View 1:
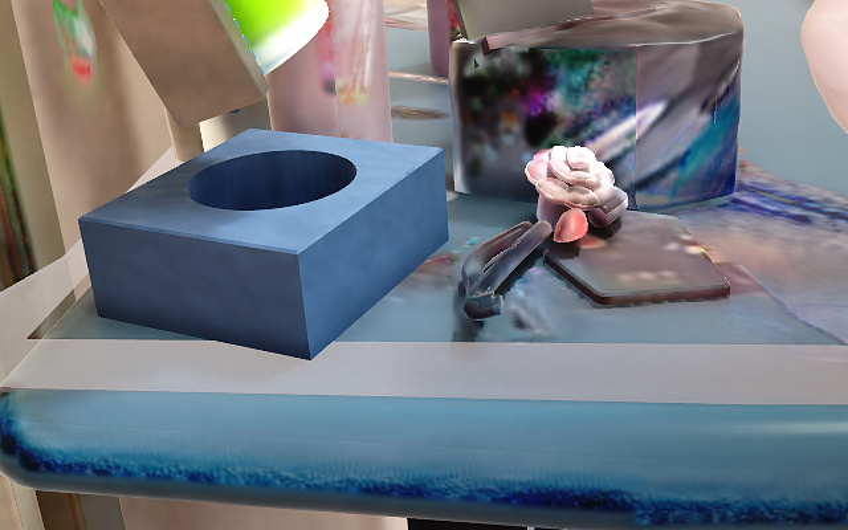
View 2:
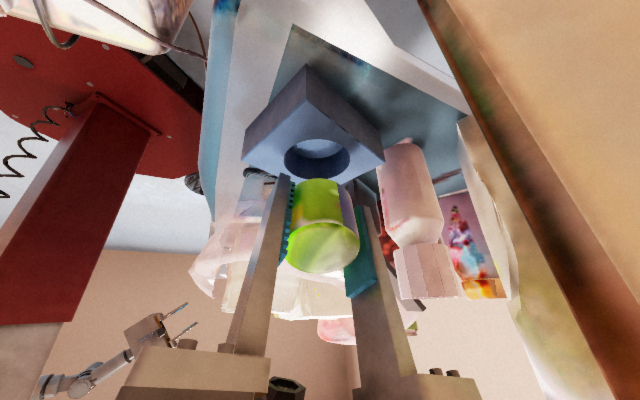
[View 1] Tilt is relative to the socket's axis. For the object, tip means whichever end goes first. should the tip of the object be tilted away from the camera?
no
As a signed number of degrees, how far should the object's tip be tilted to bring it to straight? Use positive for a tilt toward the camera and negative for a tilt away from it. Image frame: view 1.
+2°
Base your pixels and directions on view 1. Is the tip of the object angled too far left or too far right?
Too far right
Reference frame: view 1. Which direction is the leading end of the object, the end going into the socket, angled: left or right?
right
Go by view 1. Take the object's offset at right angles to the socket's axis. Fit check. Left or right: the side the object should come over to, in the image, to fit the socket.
Left
